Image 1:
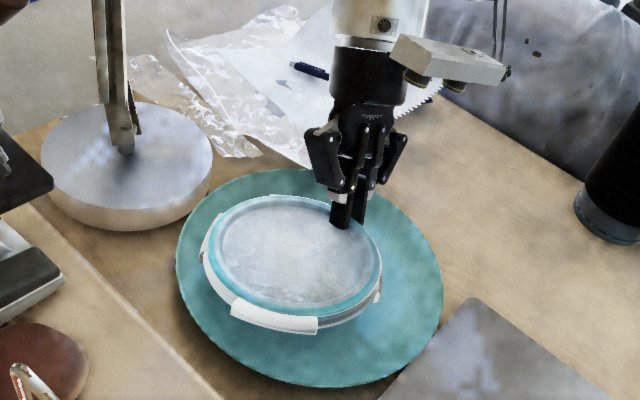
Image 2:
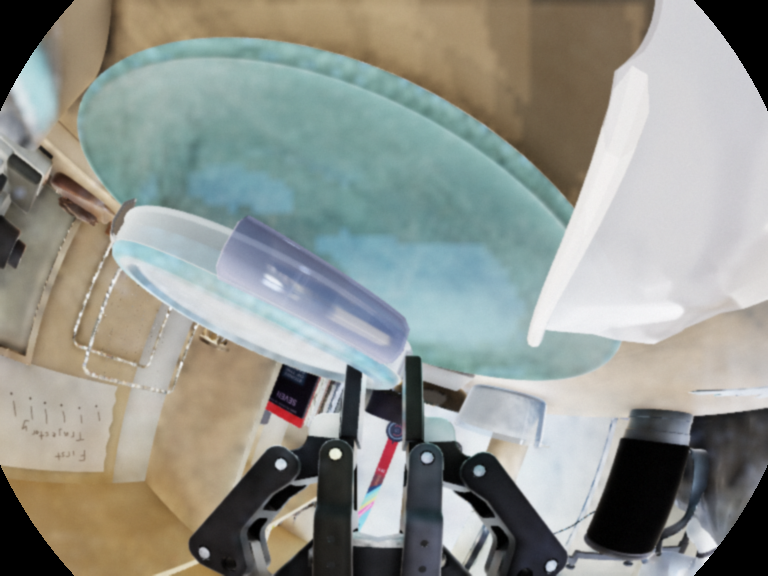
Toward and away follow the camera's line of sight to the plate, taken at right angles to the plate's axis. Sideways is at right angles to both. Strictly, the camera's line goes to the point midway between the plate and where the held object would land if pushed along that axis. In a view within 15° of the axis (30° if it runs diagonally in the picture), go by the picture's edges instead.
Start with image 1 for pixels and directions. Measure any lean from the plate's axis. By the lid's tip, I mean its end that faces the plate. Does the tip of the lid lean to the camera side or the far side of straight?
It leans to the camera side, by 8°.

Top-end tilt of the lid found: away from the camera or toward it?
The top end is tilted 8° away from the camera.

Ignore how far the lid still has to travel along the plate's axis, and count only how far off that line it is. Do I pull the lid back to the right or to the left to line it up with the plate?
right

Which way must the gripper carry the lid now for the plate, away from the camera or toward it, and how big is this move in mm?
Away from the camera, 21.4 mm.

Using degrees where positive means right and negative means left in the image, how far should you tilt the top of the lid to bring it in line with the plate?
3°

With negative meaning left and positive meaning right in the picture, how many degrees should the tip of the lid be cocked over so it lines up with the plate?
-3°

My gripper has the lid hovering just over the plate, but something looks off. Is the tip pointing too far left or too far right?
Too far right.
